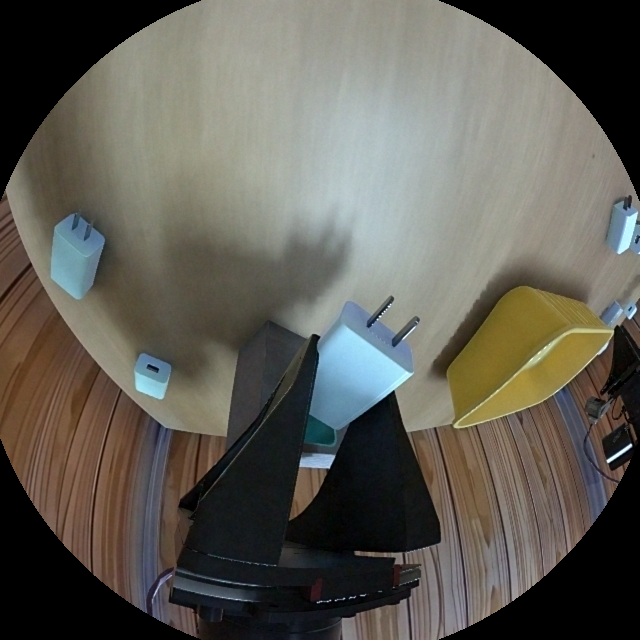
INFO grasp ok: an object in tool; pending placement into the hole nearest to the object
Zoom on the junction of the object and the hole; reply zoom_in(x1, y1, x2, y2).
zoom_in(140, 170, 530, 560)
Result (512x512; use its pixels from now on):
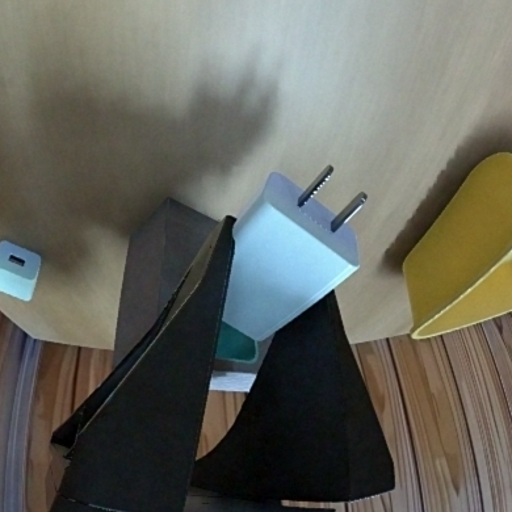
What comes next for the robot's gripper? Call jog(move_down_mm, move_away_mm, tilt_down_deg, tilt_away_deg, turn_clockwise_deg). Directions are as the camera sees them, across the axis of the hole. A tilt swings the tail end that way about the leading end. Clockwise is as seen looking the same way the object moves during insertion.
jog(8.8, 12.9, 10, 4, -27)
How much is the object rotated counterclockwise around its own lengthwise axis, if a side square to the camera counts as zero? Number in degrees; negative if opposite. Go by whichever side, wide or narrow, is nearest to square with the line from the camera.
18.6
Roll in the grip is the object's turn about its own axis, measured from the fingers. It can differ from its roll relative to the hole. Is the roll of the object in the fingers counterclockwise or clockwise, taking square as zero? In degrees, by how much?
15.6° clockwise
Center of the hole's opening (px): x=221, y=327
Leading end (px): x=231, y=299
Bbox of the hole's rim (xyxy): [182, 288, 256, 361]
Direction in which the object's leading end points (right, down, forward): [-0.53, 0.69, 0.50]
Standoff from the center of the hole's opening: 25 mm
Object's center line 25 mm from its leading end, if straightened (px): x=280, y=272
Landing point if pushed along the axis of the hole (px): x=193, y=319
